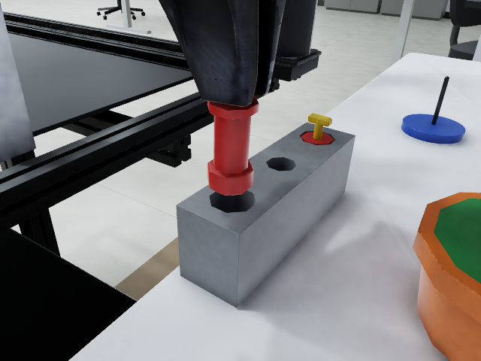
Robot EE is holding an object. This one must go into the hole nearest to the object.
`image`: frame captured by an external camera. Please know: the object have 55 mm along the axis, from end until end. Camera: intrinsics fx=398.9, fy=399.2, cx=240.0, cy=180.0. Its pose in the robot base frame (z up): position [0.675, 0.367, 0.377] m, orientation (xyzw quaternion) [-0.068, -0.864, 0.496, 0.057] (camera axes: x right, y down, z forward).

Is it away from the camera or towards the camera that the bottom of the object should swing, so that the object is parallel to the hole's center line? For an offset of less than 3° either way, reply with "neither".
Towards
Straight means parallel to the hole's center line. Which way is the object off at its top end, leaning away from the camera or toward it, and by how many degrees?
Toward the camera, 5°
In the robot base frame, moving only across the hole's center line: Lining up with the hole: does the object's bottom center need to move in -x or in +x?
-x
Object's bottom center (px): [229, 183]
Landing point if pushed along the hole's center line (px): [229, 206]
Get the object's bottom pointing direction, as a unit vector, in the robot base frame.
[0.00, -0.08, -1.00]
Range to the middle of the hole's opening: 19.0 cm
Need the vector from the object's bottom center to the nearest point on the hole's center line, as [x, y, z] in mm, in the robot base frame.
[-2.6, -6.2, 0.0]
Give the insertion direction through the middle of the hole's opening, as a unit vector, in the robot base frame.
[0.00, 0.00, -1.00]
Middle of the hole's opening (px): [232, 199]
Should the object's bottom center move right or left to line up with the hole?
Right
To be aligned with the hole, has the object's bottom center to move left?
No
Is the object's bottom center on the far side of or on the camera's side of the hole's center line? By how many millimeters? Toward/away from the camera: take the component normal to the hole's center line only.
Camera's side, 6.5 mm
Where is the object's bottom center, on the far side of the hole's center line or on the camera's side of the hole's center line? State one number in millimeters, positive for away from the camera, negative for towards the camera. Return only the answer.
-6.5
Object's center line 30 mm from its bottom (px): [232, 122]
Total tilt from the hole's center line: 5°
